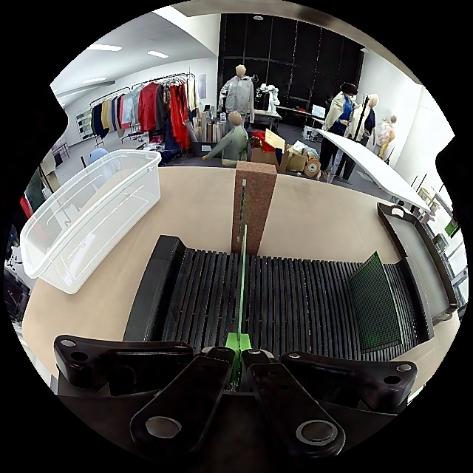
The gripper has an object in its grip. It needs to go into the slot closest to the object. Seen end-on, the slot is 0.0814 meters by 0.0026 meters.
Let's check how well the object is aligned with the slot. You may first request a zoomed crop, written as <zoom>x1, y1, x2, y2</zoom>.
<zoom>150, 120, 400, 370</zoom>
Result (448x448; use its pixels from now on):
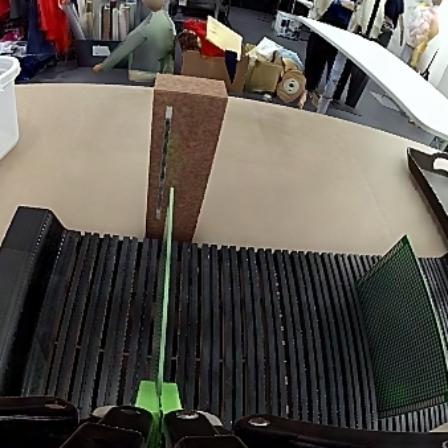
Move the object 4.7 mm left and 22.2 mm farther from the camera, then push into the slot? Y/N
No. That move goes the wrong way. Swing the object's back end 3° farther from the camera, pivoting on its leading end. Move the object 4.7 mm left and 22.2 mm closer to the camera. Then push it straight in.
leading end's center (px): (165, 234)
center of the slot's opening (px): (162, 171)
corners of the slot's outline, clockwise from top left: (166, 118), (170, 118), (160, 212), (156, 212)
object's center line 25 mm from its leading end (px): (162, 268)
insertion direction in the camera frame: [0.08, -0.76, 0.65]
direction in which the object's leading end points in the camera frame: [0.07, -0.72, 0.69]
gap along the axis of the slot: 33.2 mm
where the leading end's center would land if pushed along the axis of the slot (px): (167, 196)
